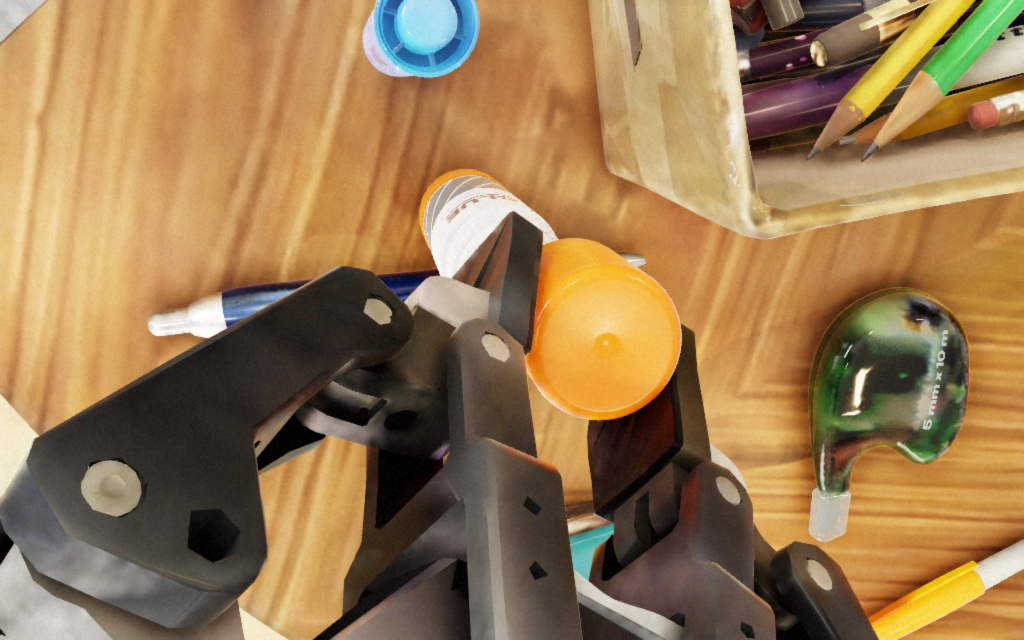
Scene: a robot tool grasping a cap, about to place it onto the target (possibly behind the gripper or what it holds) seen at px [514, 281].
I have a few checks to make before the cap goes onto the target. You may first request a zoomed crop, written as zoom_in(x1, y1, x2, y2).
zoom_in(350, 140, 690, 480)
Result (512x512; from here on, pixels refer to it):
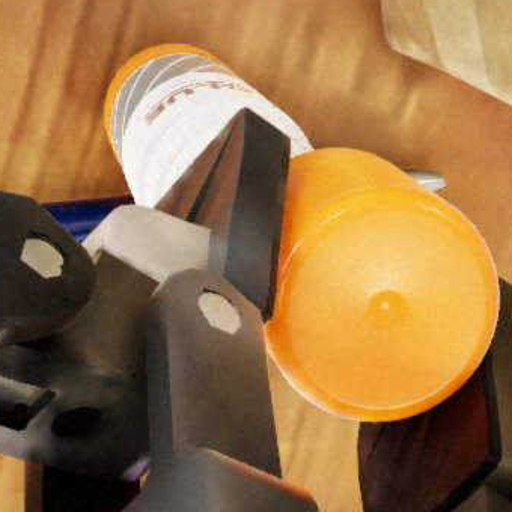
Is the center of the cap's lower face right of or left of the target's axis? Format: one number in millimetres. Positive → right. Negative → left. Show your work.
Leading end at (331, 254), target at (247, 213)
Gap along the axis ≈ 11.6 mm
Pushed straight on, it lands at (313, 234)
Its miss has a component of 66.9 px right
Scale that way ≈ 7.44 px/mm
Offset = 66.9 / 7.44 = 9.0 mm
Answer: 9.0
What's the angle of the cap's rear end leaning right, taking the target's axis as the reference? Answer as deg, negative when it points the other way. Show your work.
Leading end at (331, 254)
20 mm back along its center line: (377, 300)
If it were straight, that would be at (368, 295)
The difference has a component of 9.8 px right
At about 8.62 px/mm, that's 9.8 / 8.62 = 1.1 mm
Its rear end leans asin(1.1 / 20) = 3° that way, so its leading end points left
Answer: 3
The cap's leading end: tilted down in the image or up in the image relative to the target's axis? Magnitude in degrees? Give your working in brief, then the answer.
Leading end at (331, 254)
20 mm back along its center line: (377, 300)
If it were straight, that would be at (368, 295)
The difference has a component of 5.2 px down in the image
At about 8.51 px/mm, that's 5.2 / 8.51 = 0.6 mm
Its rear end leans asin(0.6 / 20) = 2° that way, so its leading end points up in the image
Answer: Up, 2°
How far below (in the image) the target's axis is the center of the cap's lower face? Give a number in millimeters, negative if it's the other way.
3.1
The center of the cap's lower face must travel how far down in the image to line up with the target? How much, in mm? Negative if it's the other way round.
-3.1
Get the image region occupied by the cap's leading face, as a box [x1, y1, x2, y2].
[225, 147, 434, 358]
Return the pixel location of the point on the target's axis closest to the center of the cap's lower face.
(261, 232)
